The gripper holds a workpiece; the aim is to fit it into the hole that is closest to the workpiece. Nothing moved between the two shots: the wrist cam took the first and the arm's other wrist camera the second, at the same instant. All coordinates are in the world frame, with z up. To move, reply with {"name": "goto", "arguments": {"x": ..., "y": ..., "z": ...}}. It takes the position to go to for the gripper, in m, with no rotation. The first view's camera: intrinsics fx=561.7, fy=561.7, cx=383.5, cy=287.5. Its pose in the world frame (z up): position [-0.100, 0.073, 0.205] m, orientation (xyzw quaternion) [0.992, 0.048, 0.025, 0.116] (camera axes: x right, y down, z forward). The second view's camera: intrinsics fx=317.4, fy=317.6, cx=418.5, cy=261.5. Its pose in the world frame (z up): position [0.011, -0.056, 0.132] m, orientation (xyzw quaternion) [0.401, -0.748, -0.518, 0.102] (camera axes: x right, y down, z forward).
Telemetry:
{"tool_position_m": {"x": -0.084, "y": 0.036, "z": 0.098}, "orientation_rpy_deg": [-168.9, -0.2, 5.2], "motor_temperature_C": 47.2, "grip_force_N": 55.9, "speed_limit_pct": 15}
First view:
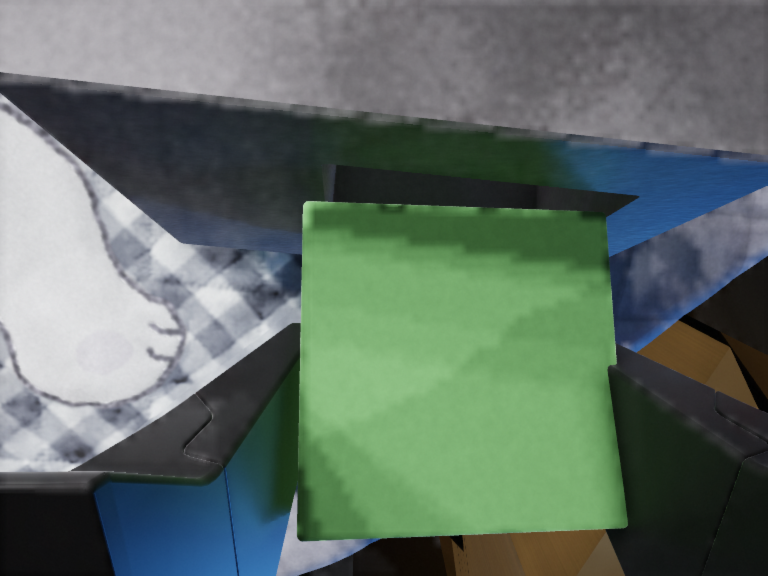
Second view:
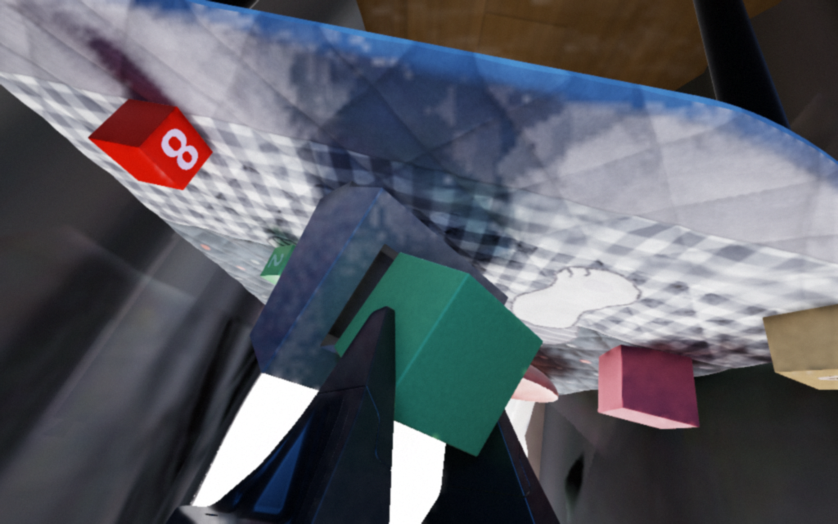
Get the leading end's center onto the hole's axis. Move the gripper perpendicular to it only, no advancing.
{"name": "goto", "arguments": {"x": -0.079, "y": 0.036, "z": 0.098}}
